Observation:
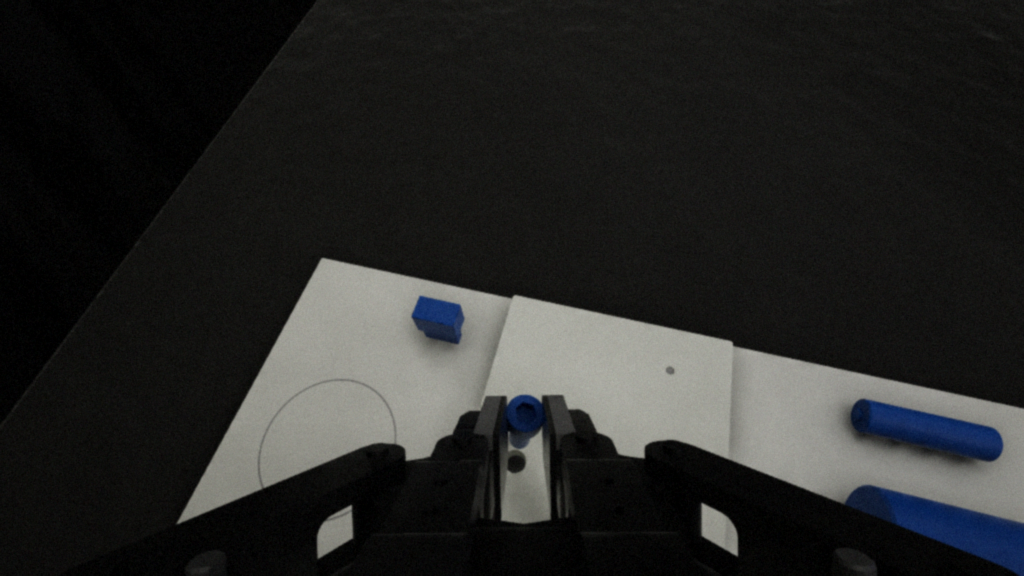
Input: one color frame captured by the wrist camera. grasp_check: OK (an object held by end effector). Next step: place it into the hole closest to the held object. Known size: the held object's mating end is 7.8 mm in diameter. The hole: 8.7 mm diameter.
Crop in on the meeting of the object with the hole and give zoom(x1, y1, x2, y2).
zoom(490, 380, 590, 480)
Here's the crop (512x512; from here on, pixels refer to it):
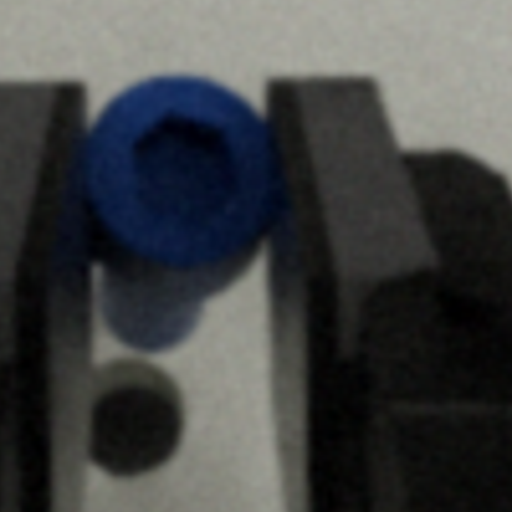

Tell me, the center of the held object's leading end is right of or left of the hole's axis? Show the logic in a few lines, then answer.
Lower end at (150, 299), hole at (127, 415)
Gap along the axis ≈ 26.6 mm
Pushed straight in, it lands at (159, 368)
Its miss has a component of 32.6 px right
Scale that way ≈ 12.47 px/mm
Offset = 32.6 / 12.47 = 2.6 mm
So: right

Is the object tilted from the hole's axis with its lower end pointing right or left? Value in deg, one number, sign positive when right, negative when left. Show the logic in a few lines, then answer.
Lower end at (150, 299)
20 mm back along its center line: (173, 203)
If it were straight, that would be at (141, 232)
The difference has a component of 32.4 px right
At about 15.67 px/mm, that's 32.4 / 15.67 = 2.1 mm
Its rear end leans asin(2.1 / 20) = 6° that way, so its lower end points left
So: -6

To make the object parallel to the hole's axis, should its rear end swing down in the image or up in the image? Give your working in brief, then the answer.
Lower end at (150, 299)
20 mm back along its center line: (173, 203)
If it were straight, that would be at (141, 232)
The difference has a component of 29.5 px up in the image
At about 15.88 px/mm, that's 29.5 / 15.88 = 1.9 mm
Its rear end leans asin(1.9 / 20) = 5° that way, so its lower end points down in the image
So: down

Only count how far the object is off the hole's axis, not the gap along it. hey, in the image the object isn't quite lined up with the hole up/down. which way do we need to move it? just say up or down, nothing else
down

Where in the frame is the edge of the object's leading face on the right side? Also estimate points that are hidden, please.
(205, 300)

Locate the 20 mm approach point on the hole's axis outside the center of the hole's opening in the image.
(117, 369)

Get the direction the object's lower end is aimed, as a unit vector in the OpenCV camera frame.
[-0.06, 0.57, 0.82]
